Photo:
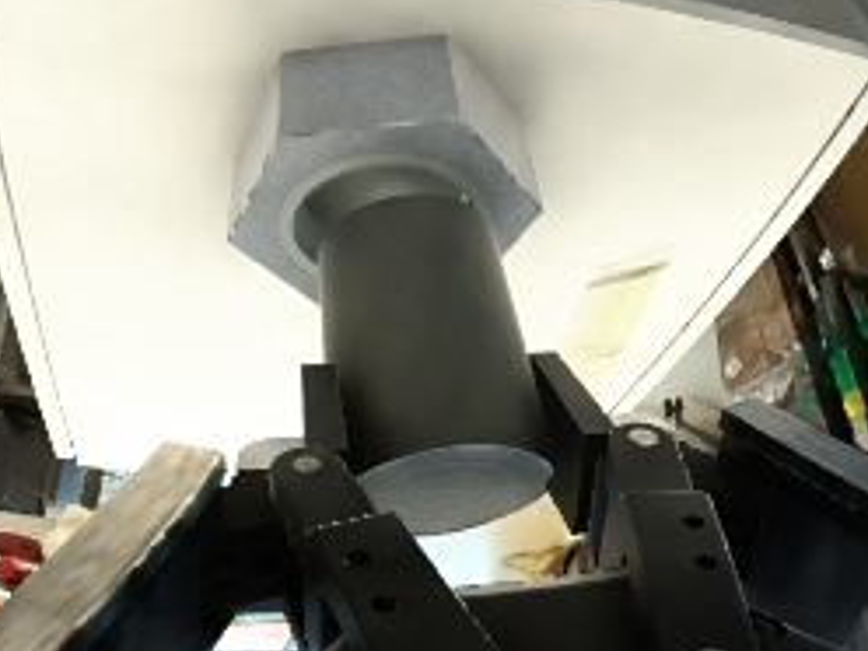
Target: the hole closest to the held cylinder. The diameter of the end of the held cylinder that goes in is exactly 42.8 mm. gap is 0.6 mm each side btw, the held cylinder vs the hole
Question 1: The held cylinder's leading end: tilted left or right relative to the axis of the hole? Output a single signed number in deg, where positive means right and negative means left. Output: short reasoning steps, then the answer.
Leading end at (406, 253)
50 mm back along its center line: (437, 442)
If it were straight, that would be at (419, 448)
The difference has a component of 18.4 px right
At about 4.95 px/mm, that's 18.4 / 4.95 = 3.7 mm
Its back end leans asin(3.7 / 50) = 4° that way, so its leading end points left
=> -4
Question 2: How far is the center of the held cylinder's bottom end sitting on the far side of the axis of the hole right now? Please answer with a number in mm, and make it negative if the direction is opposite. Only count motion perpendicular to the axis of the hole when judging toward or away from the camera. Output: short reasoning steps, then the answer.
Leading end at (406, 253), hole at (383, 228)
Gap along the axis ≈ 6.8 mm
Pushed straight in, it lands at (404, 231)
Its miss has a component of 4.5 px away from the camera
Scale that way ≈ 2.62 px/mm
Offset = 4.5 / 2.62 = 1.7 mm
=> 1.7
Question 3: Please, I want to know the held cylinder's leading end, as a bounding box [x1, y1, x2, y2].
[317, 190, 493, 307]
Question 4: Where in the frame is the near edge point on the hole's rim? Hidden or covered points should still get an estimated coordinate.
(378, 164)
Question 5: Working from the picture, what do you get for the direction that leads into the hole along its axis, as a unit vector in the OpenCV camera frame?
[0.03, -0.76, 0.65]
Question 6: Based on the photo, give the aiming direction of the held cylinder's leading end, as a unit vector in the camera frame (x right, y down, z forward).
[-0.04, -0.72, 0.69]
